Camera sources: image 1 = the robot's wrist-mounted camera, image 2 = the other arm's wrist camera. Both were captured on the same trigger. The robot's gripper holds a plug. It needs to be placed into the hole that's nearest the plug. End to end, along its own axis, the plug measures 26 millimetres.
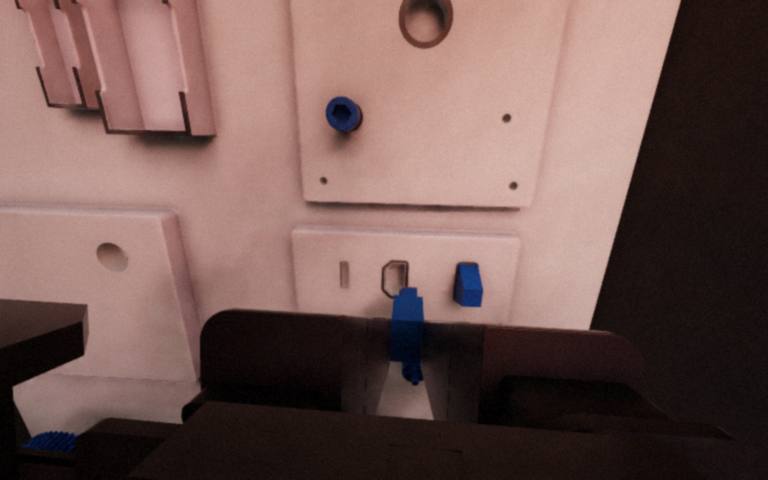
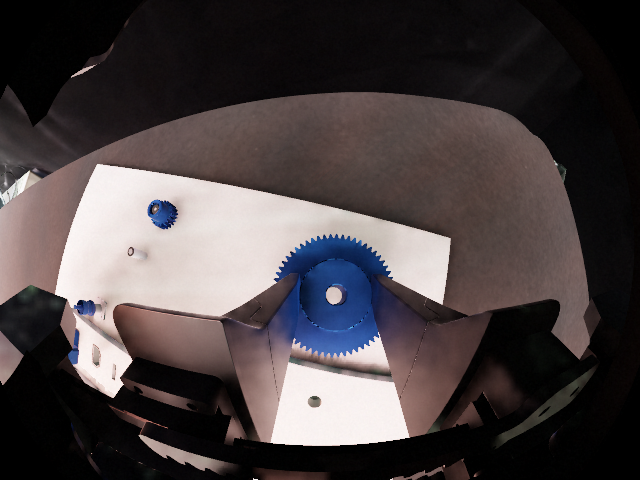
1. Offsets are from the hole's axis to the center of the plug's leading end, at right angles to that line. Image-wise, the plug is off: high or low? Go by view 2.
High
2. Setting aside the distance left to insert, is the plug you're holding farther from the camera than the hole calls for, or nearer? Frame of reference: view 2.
Farther
